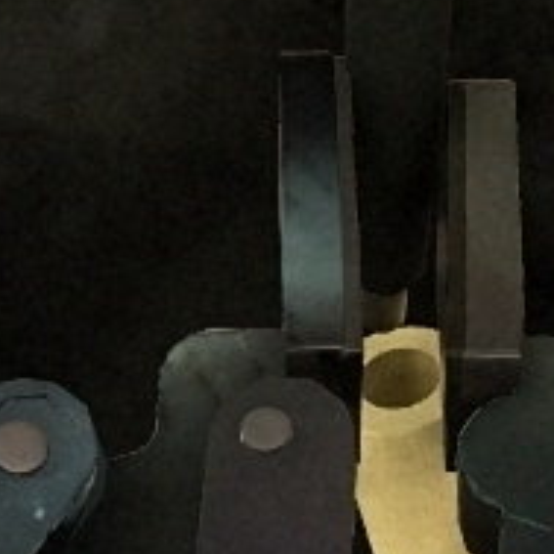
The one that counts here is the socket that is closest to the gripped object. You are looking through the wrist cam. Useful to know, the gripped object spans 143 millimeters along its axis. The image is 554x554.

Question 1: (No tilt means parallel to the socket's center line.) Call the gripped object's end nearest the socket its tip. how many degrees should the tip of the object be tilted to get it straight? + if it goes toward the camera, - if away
+21°

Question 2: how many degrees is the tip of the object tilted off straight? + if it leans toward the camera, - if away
-21°

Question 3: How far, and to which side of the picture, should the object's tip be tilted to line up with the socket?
8° to the right

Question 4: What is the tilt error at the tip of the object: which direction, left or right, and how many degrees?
Left, 8°
